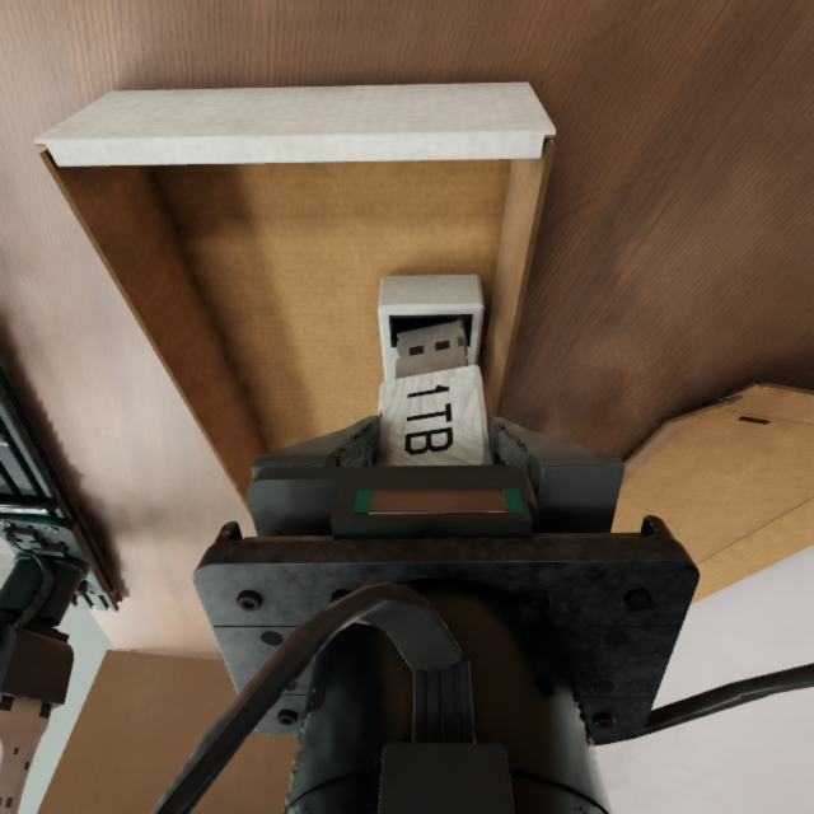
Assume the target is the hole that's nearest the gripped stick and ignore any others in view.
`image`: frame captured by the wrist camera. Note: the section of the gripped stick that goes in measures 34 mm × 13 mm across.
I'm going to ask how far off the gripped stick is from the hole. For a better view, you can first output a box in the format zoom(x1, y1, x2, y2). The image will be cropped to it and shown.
zoom(350, 280, 550, 480)
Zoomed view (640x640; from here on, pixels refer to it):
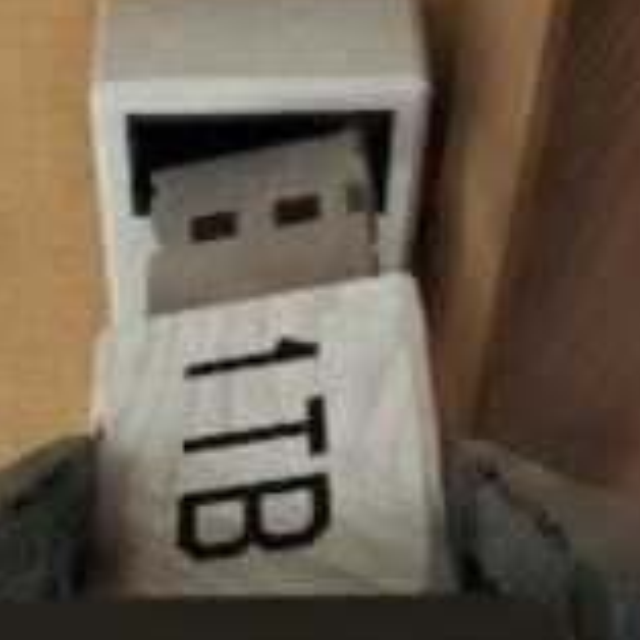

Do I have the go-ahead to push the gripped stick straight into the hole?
No. Roll the gripped stick 13.6° clockwise, as seen from its tail end. Then push it straight in.

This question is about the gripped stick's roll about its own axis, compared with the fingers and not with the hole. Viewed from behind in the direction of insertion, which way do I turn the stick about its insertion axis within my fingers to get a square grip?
Clockwise

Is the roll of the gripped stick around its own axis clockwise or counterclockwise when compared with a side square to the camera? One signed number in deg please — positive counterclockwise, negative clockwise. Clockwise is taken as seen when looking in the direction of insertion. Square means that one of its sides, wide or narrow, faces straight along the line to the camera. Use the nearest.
12.0

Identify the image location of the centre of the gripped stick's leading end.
x=262, y=174

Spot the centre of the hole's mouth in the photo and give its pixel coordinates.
x=259, y=166

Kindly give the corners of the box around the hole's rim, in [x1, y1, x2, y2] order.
[137, 120, 382, 209]

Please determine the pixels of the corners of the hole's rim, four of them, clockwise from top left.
x=137, y=123, x=382, y=120, x=374, y=206, x=143, y=209

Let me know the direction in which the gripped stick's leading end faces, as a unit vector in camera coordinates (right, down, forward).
[0.02, -0.75, 0.66]

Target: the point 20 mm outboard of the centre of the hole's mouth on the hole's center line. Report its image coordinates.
x=260, y=248

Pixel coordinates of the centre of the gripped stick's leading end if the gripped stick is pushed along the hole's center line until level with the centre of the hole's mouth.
x=262, y=166

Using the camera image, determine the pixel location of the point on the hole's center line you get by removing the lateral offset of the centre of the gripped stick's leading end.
x=259, y=174

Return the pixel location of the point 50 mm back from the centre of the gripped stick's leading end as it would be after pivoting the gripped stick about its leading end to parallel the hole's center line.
x=268, y=404
